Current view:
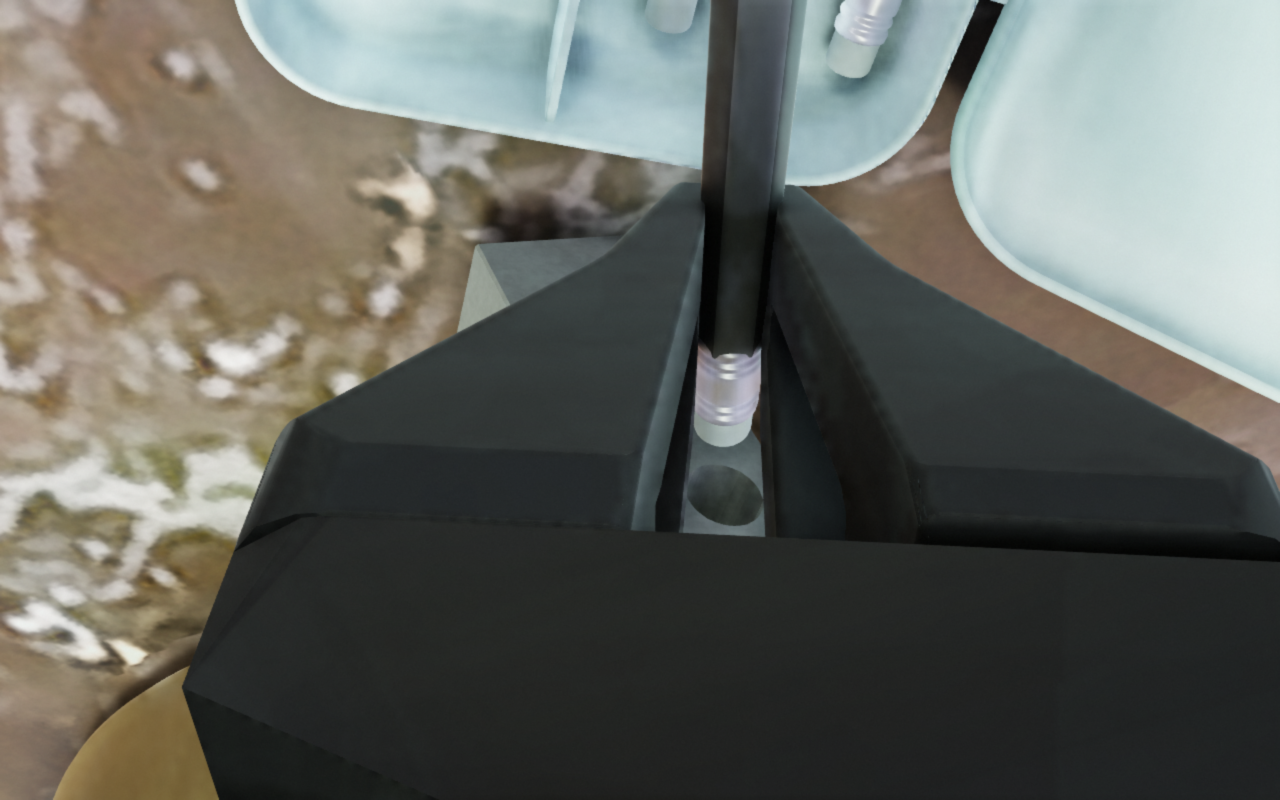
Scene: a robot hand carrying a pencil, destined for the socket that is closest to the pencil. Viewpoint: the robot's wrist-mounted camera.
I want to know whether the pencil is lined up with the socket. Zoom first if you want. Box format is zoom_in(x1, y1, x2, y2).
zoom_in(560, 190, 940, 570)
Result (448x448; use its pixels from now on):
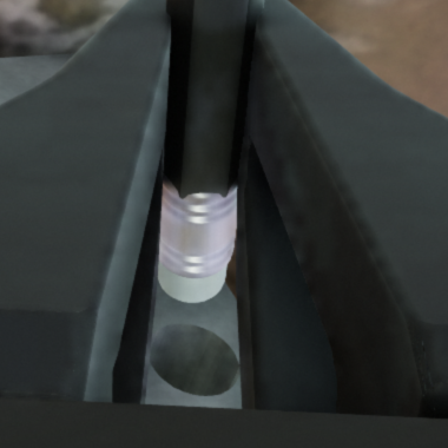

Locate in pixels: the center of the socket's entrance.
(193, 359)

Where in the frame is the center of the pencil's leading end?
(190, 278)

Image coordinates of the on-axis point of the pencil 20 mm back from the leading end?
(201, 153)

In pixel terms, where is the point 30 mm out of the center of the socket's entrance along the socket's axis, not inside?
(285, 152)

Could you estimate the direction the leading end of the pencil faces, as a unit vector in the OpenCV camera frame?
[0.00, 0.59, 0.81]

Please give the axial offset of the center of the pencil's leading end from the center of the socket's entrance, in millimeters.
13

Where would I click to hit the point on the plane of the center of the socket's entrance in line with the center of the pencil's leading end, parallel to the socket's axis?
(156, 361)

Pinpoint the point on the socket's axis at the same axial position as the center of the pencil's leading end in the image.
(230, 277)

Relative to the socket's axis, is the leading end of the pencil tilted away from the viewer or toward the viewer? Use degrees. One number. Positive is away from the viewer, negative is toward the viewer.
+15

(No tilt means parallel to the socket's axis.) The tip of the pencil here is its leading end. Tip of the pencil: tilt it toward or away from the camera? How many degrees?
Toward, 15°

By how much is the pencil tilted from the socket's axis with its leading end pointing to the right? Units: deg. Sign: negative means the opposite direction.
+10

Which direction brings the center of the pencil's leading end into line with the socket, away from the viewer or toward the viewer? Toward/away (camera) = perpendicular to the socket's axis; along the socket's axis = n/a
away

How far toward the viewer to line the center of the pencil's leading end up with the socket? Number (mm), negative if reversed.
-3
